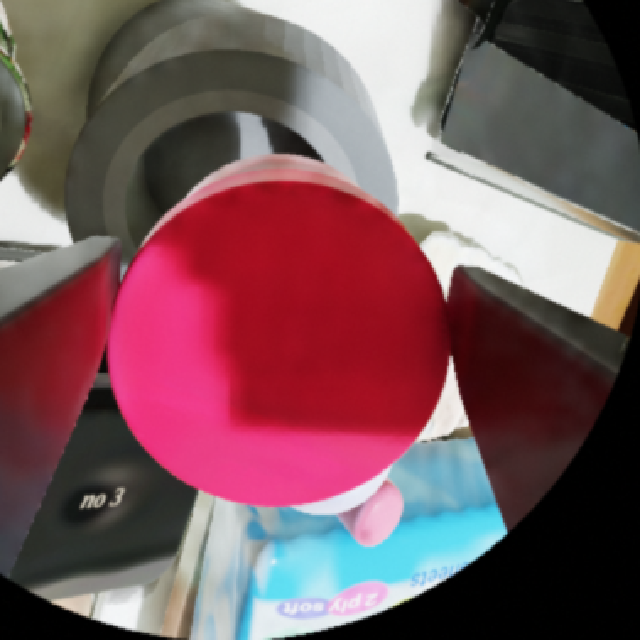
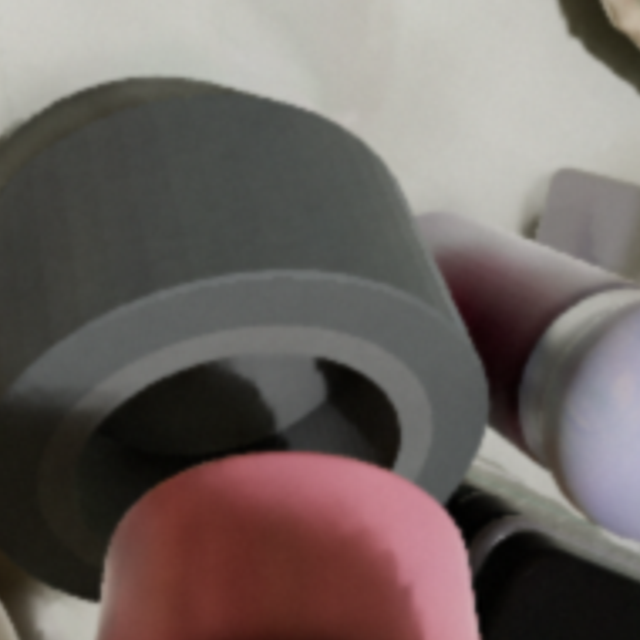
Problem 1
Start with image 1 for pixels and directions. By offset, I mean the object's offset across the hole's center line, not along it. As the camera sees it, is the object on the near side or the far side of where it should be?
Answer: the near side

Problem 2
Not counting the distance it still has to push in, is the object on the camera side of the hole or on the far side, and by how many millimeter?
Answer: On the camera side, 2 mm.

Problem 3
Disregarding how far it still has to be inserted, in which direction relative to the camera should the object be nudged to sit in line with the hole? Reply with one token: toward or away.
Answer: away

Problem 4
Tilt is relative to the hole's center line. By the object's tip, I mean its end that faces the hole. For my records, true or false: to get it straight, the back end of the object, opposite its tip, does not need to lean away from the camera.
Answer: False

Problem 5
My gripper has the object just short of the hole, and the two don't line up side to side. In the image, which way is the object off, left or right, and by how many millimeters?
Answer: Right, 11 mm

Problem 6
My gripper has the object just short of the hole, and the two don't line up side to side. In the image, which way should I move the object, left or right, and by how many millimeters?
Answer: Left, 11 mm

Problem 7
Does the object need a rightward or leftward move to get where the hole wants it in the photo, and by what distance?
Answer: Leftward, 11 mm
